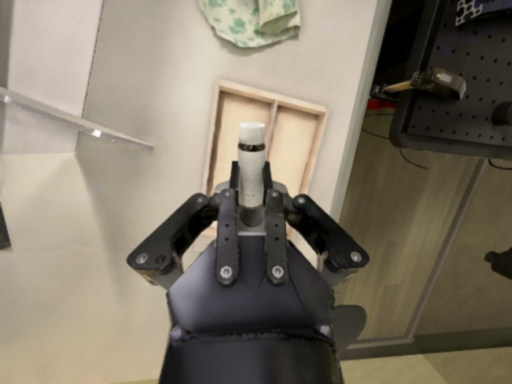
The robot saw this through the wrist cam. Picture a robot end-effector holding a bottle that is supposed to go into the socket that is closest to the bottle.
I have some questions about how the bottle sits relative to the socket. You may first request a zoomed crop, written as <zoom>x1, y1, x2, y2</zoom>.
<zoom>170, 100, 330, 260</zoom>
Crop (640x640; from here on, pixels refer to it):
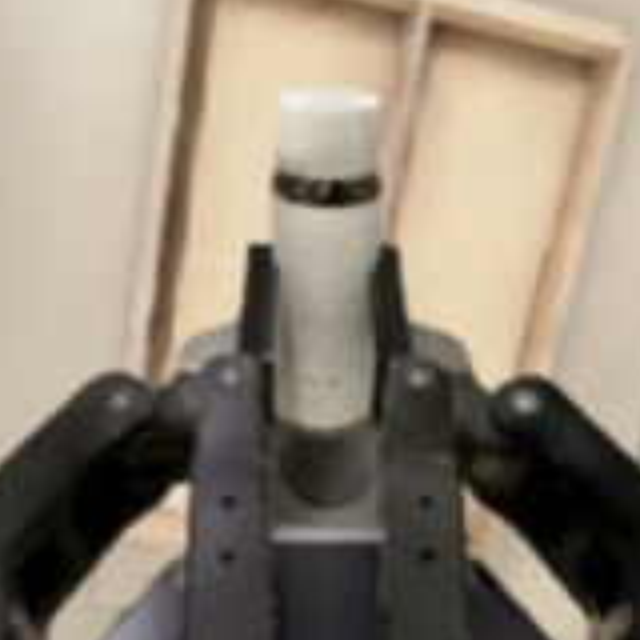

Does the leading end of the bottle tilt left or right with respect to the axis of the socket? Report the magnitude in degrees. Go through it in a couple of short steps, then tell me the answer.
Leading end at [322, 411]
50 mm back along its center line: [325, 228]
If it were straight, that would be at [375, 262]
The difference has a component of 60.7 px left
At about 4.66 px/mm, that's 60.7 / 4.66 = 13.0 mm
Its rear end leans asin(13.0 / 50) = 15° that way, so its leading end points right
So: right, 15 degrees

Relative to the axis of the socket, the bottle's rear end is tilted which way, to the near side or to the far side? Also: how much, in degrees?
far side, 10 degrees

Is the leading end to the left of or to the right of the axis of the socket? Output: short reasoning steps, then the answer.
Leading end at [322, 411], socket at [326, 467]
Gap along the axis ≈ 21.0 mm
Pushed straight in, it lands at [305, 459]
Its miss has a component of 22.2 px left
Scale that way ≈ 3.6 px/mm
Offset = 22.2 / 3.6 = 6.2 mm
So: left

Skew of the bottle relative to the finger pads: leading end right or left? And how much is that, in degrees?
0 degrees
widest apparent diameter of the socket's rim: 96 px
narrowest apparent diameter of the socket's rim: 77 px
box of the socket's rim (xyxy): [279, 429, 372, 509]
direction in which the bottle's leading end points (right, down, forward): [-0.03, 0.84, 0.54]
